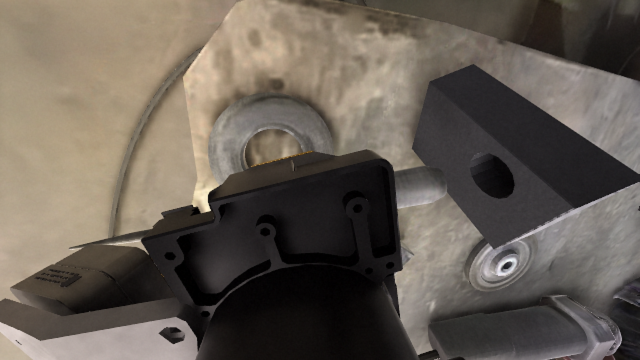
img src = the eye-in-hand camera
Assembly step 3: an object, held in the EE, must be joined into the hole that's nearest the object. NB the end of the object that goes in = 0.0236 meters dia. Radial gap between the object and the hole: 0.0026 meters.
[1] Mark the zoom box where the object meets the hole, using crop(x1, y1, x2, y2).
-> crop(340, 60, 520, 240)
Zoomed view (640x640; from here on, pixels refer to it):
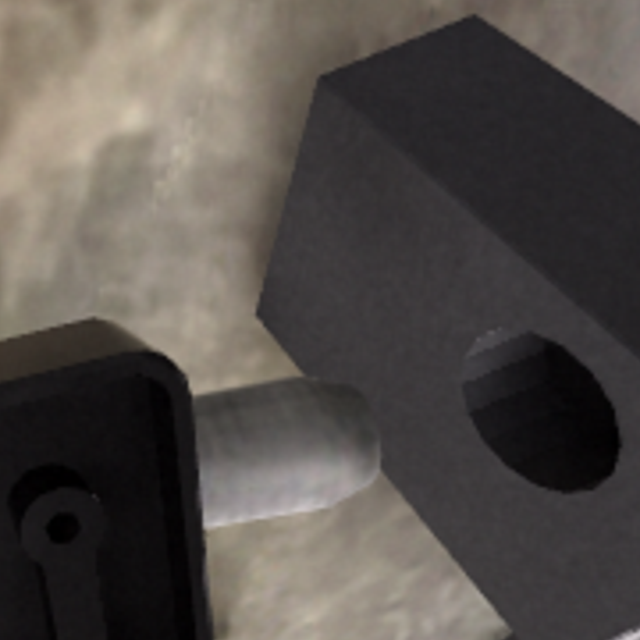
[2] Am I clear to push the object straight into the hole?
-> No. Tilt the object's back end 13 degrees toward the bottom of the picture and 5 degrees to the near side, pivoting on its leading end. Move the object 7.8 mm toward the bottom of the picture and 7.1 mm to the near side. Then guide it straight in.
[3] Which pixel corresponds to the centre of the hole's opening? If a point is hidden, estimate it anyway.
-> x=532, y=411
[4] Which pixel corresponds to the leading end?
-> x=355, y=433
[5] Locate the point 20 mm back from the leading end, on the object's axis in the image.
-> x=239, y=454
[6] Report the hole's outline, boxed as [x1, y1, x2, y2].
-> [461, 329, 621, 492]
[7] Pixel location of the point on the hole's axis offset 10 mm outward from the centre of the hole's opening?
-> x=477, y=434
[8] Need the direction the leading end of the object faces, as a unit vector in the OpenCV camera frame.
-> [0.98, -0.19, -0.11]
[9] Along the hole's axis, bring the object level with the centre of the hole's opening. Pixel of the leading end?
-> x=480, y=381
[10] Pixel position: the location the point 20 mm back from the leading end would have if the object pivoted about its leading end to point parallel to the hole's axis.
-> x=251, y=476
